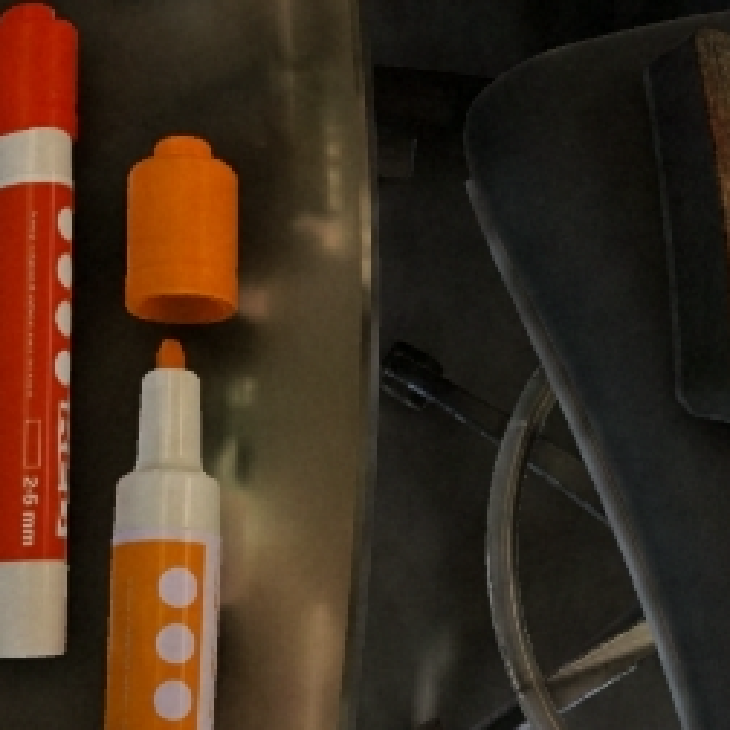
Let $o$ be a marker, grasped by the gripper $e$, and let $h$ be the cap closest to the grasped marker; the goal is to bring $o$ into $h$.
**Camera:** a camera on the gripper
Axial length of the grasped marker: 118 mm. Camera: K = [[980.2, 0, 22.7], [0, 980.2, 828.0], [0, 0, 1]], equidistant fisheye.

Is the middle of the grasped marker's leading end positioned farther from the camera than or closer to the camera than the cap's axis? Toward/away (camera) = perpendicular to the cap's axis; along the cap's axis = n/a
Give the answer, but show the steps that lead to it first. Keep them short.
Leading end at [171, 341], cap at [181, 309]
Gap along the axis ≈ 4.5 mm
Pushed straight in, it lands at [171, 316]
Its miss has a component of 7.6 px farther from the camera
Scale that way ≈ 1.77 px/mm
Offset = 7.6 / 1.77 = 4.3 mm
=> Farther
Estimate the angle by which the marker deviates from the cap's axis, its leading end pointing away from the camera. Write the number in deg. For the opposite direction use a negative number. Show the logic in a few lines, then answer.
If it were straight, the marker would be seen about 74° from end-on
It's seen about 68° from end-on
Its rear end leans 74 - 68 = 6° closer to the camera, so its leading end points farther from the camera
=> 6
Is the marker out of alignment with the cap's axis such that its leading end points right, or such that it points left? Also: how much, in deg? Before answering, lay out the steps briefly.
Leading end at [171, 341]
50 mm back along its center line: [168, 636]
If it were straight, that would be at [163, 636]
The difference has a component of 5.0 px right
At about 6.18 px/mm, that's 5.0 / 6.18 = 0.8 mm
Its rear end leans asin(0.8 / 50) = 1° that way, so its leading end points left
=> 1 deg left
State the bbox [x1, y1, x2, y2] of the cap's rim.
[138, 295, 223, 321]
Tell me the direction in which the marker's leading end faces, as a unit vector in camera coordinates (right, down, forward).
[0.03, -0.99, -0.12]
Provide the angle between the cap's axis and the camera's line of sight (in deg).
72
